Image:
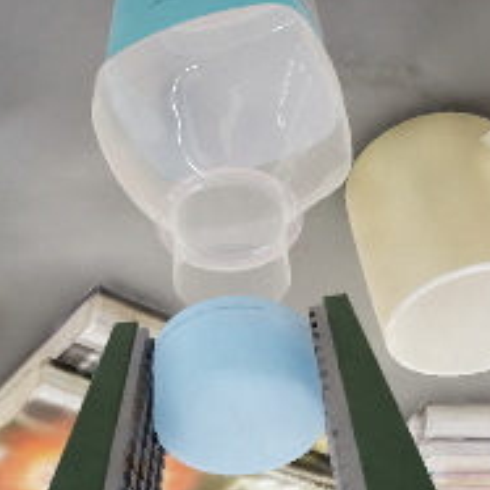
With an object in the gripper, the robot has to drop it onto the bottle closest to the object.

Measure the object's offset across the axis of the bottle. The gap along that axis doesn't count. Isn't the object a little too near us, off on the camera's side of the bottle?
Yes
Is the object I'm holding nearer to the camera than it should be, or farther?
It's nearer than it should be.
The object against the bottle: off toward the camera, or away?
toward the camera
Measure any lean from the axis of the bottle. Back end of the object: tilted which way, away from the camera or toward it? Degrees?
Toward the camera, 9°
